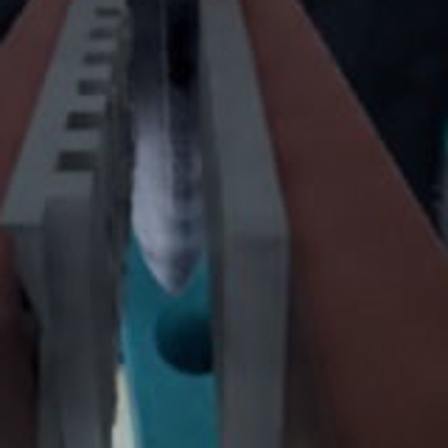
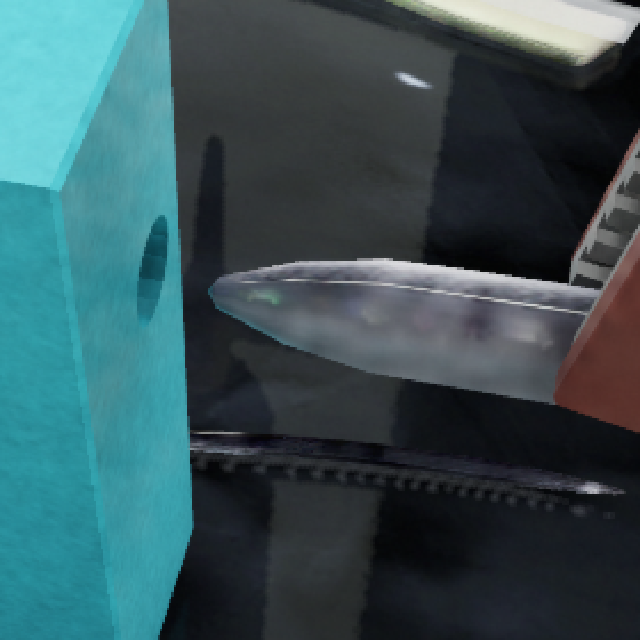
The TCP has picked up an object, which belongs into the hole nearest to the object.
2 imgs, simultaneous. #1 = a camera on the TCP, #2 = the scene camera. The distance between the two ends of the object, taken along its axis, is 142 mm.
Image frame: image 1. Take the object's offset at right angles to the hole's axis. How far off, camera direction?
3 mm too far from the camera.

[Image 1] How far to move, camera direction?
3 mm toward the camera.

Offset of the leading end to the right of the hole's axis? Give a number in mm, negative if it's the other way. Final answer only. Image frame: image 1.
-2

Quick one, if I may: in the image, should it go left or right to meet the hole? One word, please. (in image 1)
right

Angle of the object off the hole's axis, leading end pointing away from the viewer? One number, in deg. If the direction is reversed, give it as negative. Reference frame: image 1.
1
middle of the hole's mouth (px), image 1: (193, 334)
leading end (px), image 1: (176, 291)
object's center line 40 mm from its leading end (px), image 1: (168, 51)
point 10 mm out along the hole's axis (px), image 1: (194, 286)
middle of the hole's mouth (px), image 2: (152, 271)
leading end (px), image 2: (208, 290)
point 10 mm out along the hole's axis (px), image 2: (256, 291)
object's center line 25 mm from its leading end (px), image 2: (473, 334)
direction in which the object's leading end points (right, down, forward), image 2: [-0.95, -0.17, 0.27]
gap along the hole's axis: 5 mm
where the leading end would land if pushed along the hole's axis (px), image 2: (159, 280)
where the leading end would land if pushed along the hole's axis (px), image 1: (176, 314)
